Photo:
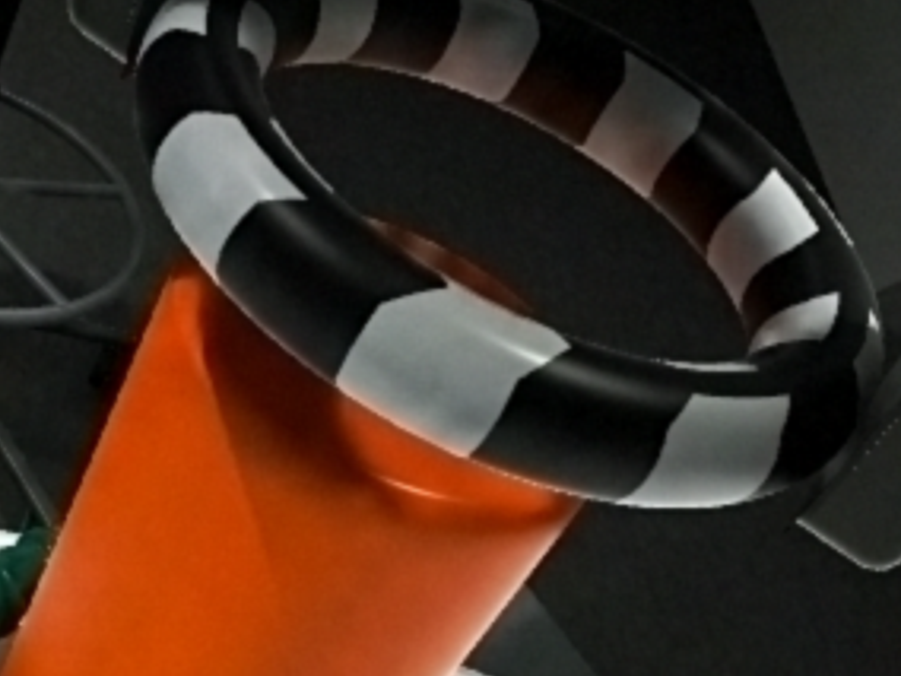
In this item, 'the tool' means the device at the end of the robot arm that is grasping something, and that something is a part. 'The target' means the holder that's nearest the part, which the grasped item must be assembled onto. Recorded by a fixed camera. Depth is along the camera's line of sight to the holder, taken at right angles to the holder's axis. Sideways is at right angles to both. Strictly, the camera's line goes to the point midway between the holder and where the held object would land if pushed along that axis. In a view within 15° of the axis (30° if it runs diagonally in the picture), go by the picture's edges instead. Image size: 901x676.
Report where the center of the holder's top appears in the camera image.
[403, 336]
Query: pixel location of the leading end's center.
[481, 251]
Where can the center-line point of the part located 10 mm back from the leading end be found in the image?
[544, 146]
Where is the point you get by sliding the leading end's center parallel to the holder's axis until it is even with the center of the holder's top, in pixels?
[408, 375]
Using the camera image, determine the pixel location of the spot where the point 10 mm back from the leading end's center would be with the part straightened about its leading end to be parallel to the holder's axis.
[543, 146]
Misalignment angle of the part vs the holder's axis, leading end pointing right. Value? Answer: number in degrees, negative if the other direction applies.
-0.3
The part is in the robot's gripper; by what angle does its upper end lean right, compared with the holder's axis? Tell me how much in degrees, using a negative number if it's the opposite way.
0.3
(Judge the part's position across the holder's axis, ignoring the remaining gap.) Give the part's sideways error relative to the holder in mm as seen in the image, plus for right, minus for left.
+2.0 mm
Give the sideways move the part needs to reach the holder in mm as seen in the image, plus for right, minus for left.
-2.0 mm
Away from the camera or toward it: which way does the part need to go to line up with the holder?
away
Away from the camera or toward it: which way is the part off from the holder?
toward
